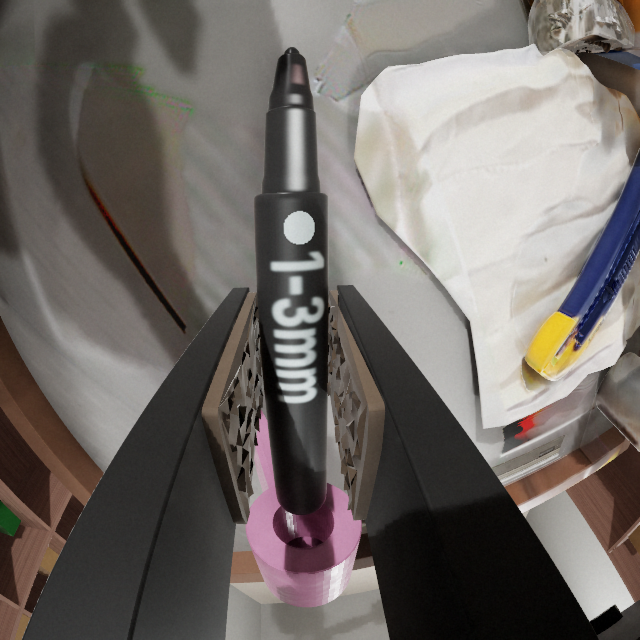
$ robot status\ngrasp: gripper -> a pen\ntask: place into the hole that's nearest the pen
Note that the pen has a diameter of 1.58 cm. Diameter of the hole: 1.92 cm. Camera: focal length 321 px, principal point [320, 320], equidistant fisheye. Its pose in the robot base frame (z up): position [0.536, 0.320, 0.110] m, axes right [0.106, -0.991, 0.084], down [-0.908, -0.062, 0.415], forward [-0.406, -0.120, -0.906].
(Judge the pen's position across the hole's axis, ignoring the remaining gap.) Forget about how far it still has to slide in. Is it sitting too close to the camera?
No
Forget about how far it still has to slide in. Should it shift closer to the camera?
Yes
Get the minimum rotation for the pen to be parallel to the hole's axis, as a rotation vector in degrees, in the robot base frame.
[1, -6, 0]
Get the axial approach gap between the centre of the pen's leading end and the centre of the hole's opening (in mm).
2.6 mm
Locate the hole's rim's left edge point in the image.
[272, 522]
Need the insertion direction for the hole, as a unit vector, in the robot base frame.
[-1.00, -0.10, 0.00]
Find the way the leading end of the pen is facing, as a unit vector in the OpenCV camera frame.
[0.00, 0.95, 0.31]
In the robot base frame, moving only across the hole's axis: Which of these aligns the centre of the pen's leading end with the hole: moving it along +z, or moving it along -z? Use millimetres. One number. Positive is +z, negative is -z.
+7.5
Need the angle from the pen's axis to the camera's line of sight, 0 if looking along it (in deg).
40°
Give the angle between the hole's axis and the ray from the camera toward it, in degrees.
29°
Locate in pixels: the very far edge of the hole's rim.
[301, 497]
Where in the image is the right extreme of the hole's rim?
[334, 519]
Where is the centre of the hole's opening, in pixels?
[303, 521]
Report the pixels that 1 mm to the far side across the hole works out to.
2.6
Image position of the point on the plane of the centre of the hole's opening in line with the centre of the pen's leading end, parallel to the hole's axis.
[301, 503]
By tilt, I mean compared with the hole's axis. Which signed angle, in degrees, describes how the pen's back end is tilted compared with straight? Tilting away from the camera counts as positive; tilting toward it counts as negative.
+6°
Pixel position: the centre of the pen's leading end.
[301, 498]
